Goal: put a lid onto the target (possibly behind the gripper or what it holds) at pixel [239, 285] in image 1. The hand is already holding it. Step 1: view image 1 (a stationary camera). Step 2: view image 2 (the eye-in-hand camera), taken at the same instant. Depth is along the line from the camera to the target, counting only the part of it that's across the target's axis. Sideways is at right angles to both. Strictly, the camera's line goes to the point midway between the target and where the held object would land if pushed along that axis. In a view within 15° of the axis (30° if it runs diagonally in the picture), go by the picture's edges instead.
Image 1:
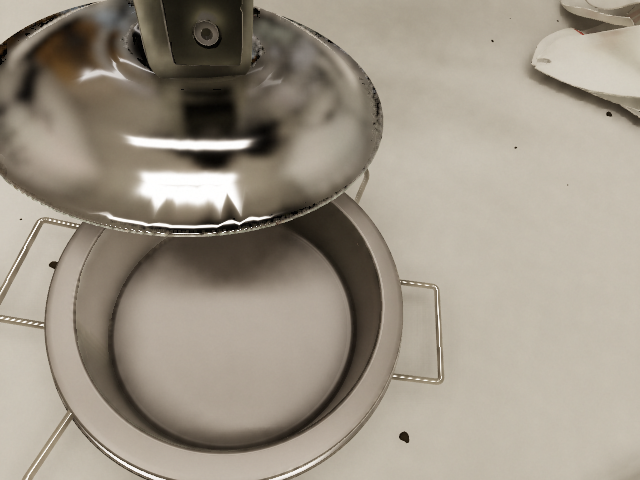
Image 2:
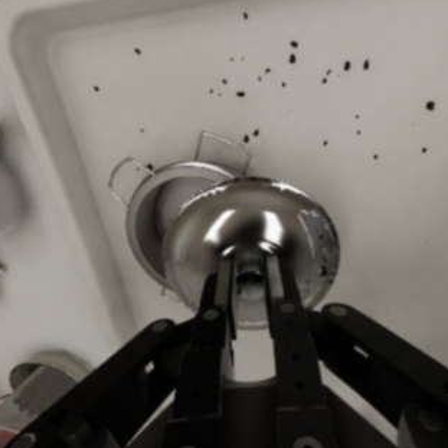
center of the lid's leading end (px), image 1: [198, 86]
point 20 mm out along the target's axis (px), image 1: [240, 253]
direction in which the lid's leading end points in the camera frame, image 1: [-0.17, 0.60, 0.78]
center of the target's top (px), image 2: [196, 240]
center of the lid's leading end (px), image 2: [250, 263]
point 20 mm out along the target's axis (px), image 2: [186, 254]
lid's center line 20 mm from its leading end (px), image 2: [251, 284]
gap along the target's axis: 34.3 mm
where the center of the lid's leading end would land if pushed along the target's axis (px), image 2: [257, 236]
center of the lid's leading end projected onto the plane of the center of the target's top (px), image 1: [206, 171]

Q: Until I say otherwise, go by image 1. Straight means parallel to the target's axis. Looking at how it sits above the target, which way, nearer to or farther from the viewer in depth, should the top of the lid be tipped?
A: Toward the viewer

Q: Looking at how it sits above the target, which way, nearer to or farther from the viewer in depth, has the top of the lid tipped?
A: Away from the viewer

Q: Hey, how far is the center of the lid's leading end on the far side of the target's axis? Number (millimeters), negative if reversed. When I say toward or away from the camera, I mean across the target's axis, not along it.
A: 41.0

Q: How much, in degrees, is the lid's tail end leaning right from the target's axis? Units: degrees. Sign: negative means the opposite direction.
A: 1

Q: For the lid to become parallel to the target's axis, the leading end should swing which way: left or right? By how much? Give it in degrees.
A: right, 1°

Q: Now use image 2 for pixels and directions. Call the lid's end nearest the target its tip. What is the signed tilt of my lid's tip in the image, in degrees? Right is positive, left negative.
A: -8°

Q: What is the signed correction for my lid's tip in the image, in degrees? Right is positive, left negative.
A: 8°
